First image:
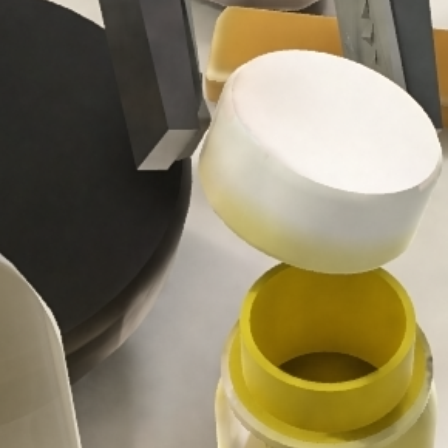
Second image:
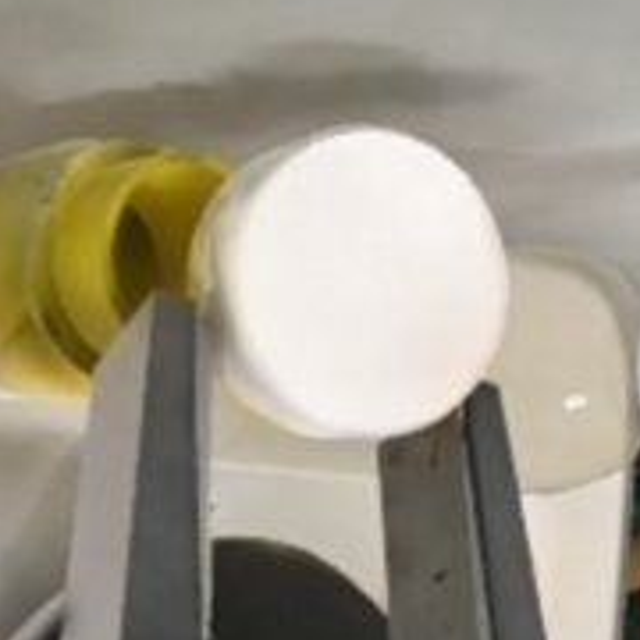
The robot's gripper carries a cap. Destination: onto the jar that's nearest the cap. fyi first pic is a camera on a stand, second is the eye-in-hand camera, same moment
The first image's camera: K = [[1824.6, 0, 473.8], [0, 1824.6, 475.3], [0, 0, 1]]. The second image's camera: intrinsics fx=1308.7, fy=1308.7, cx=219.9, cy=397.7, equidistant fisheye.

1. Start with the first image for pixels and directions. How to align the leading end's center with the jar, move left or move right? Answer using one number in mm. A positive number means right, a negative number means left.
3
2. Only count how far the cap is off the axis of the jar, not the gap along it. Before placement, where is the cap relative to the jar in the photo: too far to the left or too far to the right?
It's too far to the left.
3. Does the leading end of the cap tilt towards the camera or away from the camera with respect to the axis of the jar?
Towards
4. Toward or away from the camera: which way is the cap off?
Away from the camera
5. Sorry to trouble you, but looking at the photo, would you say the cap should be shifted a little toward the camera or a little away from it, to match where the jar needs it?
toward
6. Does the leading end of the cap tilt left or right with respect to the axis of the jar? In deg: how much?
Left, 17 deg
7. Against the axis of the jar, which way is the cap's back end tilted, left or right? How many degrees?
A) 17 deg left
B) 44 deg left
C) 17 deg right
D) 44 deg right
C
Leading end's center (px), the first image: (307, 197)
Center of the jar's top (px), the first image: (328, 320)
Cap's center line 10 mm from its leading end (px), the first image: (328, 142)
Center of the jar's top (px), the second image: (191, 258)
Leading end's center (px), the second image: (322, 289)
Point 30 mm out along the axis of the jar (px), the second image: (368, 238)
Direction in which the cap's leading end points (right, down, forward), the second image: [-0.33, 0.00, 0.94]
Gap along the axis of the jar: 22 mm
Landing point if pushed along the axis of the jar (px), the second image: (196, 298)
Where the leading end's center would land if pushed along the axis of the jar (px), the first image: (307, 299)
